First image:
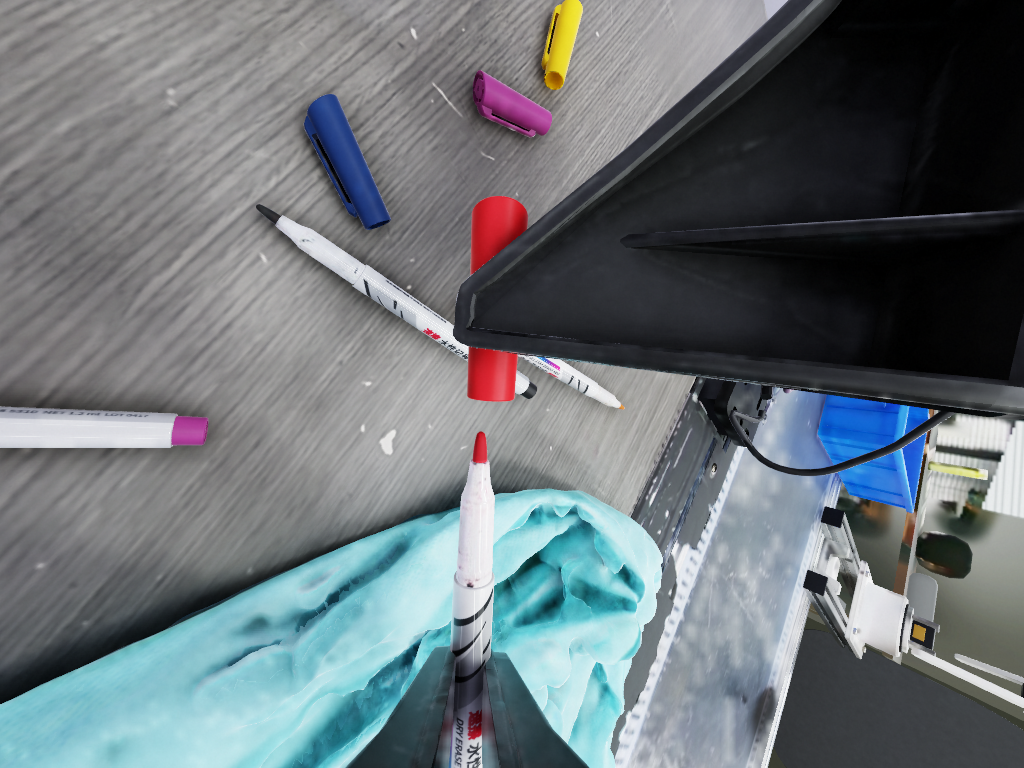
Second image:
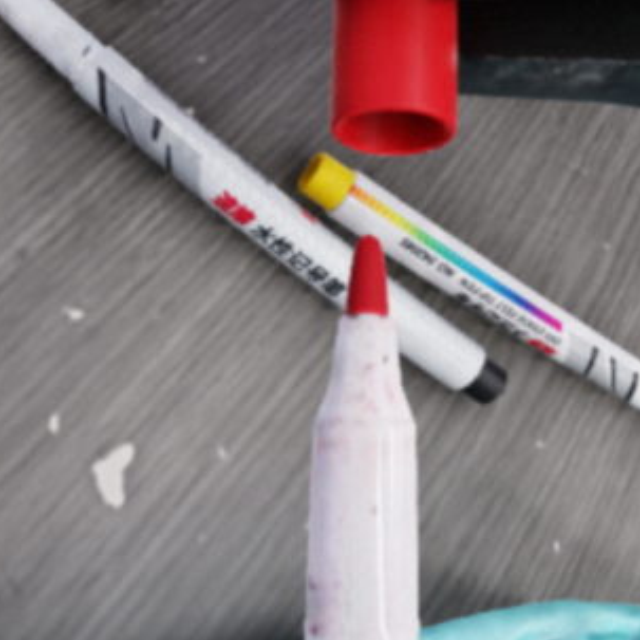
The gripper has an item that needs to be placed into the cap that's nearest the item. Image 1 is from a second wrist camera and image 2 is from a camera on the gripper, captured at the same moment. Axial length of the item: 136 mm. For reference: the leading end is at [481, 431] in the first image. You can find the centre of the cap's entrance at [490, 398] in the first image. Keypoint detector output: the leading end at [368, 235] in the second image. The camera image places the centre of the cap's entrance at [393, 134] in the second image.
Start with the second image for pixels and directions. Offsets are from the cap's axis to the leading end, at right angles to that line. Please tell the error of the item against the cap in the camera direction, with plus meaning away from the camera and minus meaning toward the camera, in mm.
+2 mm
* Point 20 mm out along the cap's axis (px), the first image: [486, 483]
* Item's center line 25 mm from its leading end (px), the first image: [476, 532]
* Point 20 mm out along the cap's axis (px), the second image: [389, 371]
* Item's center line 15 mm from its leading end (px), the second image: [364, 414]
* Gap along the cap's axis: 8 mm
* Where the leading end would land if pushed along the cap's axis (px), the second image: [371, 143]
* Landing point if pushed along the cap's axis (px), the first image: [482, 396]
